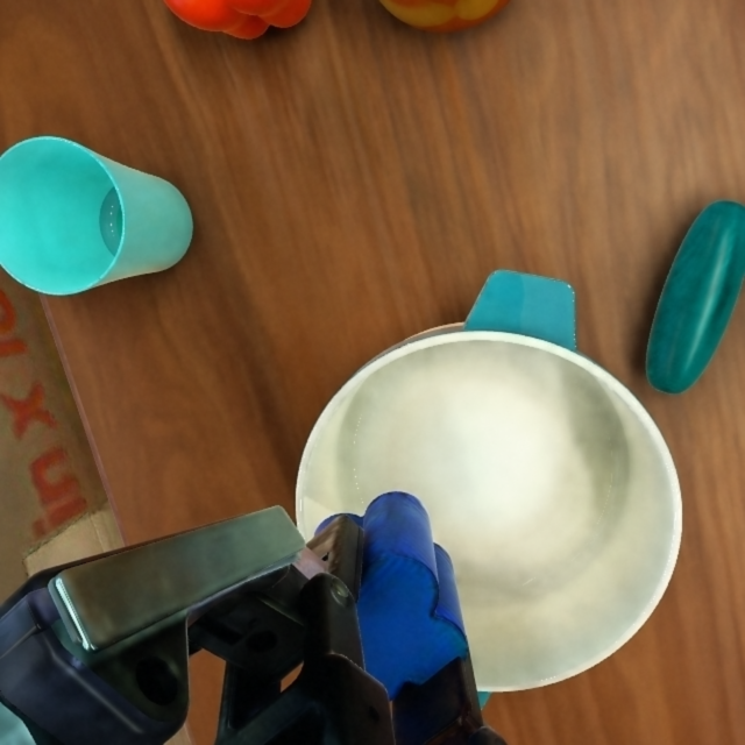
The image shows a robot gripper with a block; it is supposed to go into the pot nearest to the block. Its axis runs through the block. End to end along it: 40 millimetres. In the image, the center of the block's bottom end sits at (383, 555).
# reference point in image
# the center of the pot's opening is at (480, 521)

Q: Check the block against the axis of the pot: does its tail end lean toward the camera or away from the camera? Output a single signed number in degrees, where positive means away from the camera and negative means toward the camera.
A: 1

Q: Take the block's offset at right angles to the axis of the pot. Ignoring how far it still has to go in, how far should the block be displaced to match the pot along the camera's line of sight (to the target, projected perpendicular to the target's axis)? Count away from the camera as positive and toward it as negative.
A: -7.0 mm

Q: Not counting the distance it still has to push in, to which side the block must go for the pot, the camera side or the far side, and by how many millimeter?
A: To the camera side, 7.0 mm.

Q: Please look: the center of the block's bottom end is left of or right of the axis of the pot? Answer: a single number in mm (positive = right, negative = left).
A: -29.0

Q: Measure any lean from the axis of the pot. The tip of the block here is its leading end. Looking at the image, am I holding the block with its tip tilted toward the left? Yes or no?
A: Yes

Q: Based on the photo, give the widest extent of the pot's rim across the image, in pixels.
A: 373 px

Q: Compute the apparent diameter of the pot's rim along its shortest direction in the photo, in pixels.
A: 342 px

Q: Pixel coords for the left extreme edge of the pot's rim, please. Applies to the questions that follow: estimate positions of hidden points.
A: (300, 498)

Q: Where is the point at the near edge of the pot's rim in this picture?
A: (502, 339)

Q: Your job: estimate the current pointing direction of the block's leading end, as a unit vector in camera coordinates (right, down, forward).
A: [0.03, -0.21, 0.98]

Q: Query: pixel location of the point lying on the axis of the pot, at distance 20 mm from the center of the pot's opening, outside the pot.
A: (482, 549)

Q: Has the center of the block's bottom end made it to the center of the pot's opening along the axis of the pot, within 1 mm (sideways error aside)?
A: No

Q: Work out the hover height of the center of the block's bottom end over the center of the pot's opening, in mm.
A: 18.6 mm

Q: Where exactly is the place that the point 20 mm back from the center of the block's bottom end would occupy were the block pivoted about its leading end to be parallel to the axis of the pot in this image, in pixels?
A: (374, 589)

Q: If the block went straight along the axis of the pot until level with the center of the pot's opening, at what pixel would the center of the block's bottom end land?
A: (389, 529)
